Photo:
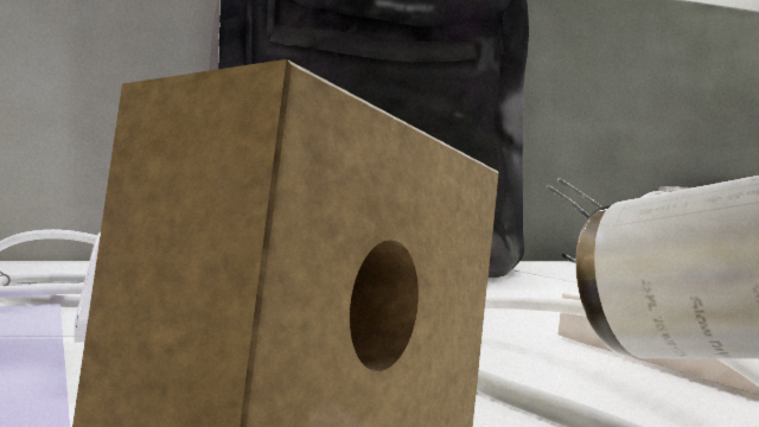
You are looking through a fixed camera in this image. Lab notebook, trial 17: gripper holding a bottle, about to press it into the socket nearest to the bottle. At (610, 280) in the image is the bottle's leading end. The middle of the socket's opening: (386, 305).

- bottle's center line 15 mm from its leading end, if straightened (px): (725, 292)
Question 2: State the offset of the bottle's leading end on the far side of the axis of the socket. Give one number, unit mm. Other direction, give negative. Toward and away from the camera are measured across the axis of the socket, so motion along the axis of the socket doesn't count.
0
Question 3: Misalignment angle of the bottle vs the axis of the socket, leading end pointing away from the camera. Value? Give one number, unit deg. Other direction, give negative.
+15
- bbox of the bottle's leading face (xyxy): [570, 208, 646, 356]
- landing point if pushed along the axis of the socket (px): (392, 259)
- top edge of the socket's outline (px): (394, 240)
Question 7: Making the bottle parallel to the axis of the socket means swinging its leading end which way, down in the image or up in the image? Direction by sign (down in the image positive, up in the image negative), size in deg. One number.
-10
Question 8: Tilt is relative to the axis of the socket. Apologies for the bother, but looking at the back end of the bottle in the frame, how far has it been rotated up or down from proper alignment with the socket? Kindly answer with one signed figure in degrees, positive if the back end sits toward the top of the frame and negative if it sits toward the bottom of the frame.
+10°
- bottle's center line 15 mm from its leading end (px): (717, 270)
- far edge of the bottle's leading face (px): (645, 283)
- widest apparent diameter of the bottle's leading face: 150 px
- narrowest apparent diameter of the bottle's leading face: 72 px
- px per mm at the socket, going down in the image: 5.1
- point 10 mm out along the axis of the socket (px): (433, 312)
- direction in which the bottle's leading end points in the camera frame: [-0.61, 0.16, 0.78]
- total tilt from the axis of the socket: 18 deg
